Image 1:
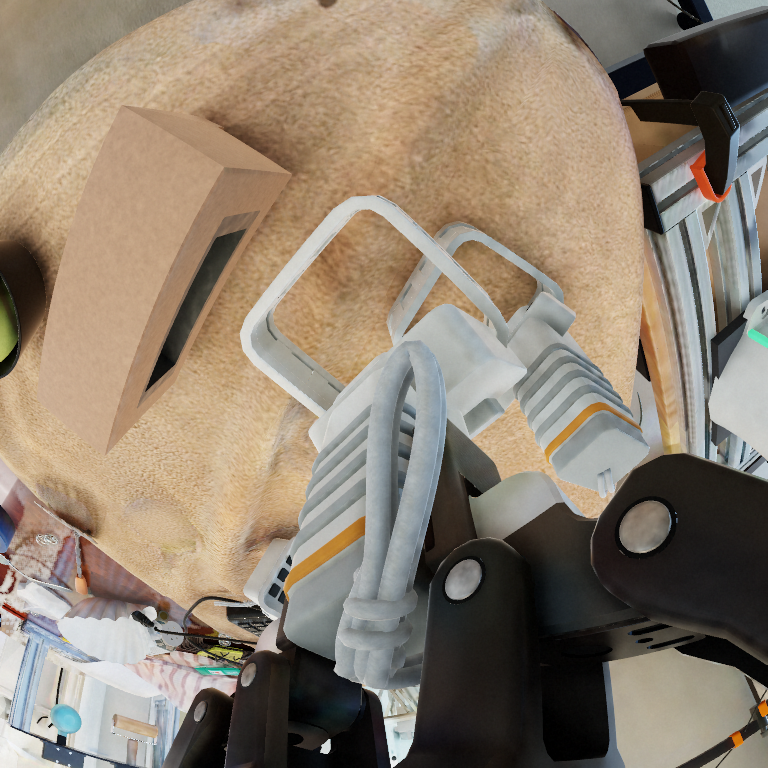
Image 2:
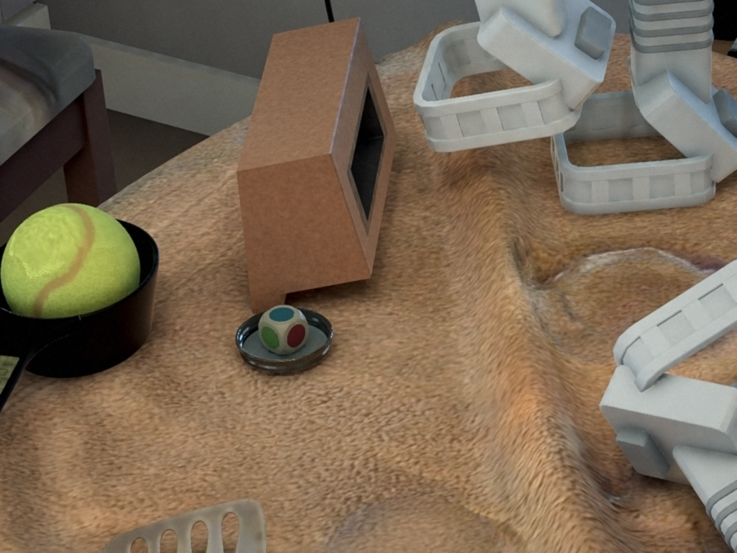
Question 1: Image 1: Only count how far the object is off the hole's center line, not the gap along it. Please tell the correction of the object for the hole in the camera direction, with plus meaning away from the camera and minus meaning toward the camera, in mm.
+20.4 mm
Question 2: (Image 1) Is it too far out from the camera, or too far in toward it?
Too far in toward the camera, 20.4 mm.
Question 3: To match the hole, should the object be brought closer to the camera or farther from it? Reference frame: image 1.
Farther
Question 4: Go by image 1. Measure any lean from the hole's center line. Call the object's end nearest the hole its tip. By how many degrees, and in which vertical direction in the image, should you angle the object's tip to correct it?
5° down
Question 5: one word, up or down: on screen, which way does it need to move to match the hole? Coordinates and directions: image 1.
down
